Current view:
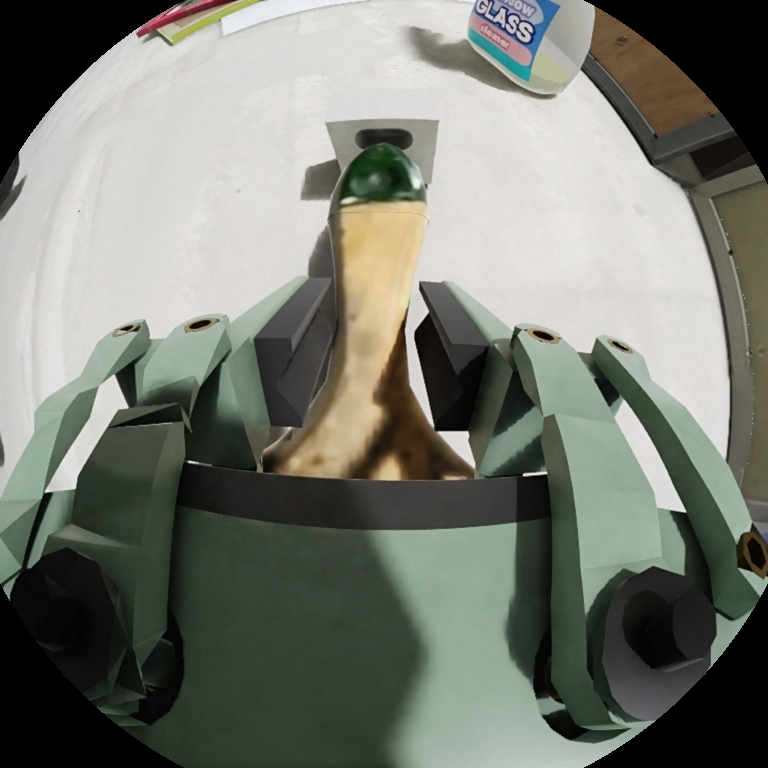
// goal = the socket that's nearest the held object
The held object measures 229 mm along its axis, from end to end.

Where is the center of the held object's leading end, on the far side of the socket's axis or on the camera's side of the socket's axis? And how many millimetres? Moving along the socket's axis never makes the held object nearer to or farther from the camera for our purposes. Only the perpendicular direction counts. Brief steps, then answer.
Leading end at [383, 145], socket at [383, 139]
Gap along the axis ≈ 6.6 mm
Pushed straight in, it lands at [384, 135]
Its miss has a component of 3.9 px towards the camera
Scale that way ≈ 1.47 px/mm
Offset = 3.9 / 1.47 = 2.7 mm
Answer: Camera's side, 2.7 mm
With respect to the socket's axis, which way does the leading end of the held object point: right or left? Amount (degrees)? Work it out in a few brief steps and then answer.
Leading end at [383, 145]
50 mm back along its center line: [376, 242]
If it were straight, that would be at [376, 243]
The difference has a component of 0.8 px left
At about 2.8 px/mm, that's 0.8 / 2.8 = 0.3 mm
Its back end leans asin(0.3 / 50) = 0° that way
Answer: 0°
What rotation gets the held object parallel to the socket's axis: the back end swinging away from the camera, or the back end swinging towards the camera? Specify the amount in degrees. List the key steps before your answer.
If it were straight, the held object would be seen about 46° from end-on
It's seen about 45° from end-on
Its back end leans 46 - 45 = 1° towards the camera, so its leading end points away from the camera
Answer: Away, 1°
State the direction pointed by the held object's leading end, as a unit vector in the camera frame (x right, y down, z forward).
[0.05, -1.00, -0.01]
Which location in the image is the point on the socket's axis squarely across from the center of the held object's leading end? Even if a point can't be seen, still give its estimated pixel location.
[382, 149]
